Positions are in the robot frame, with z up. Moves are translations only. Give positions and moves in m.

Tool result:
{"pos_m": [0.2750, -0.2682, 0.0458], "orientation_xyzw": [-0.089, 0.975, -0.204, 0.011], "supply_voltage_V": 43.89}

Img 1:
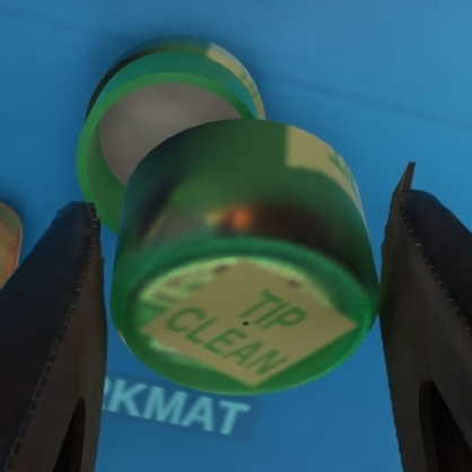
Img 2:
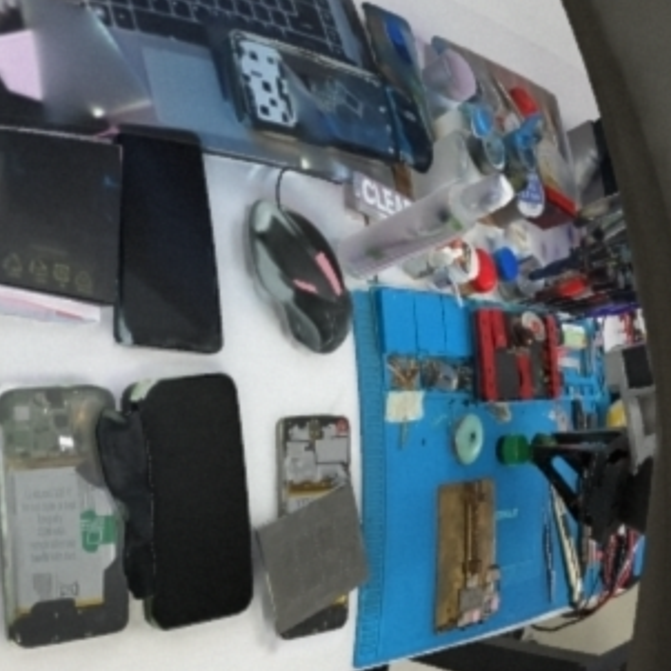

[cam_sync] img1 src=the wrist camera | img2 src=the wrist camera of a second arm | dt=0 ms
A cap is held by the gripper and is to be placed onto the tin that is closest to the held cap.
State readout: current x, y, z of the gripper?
[0.2750, -0.2682, 0.0458]
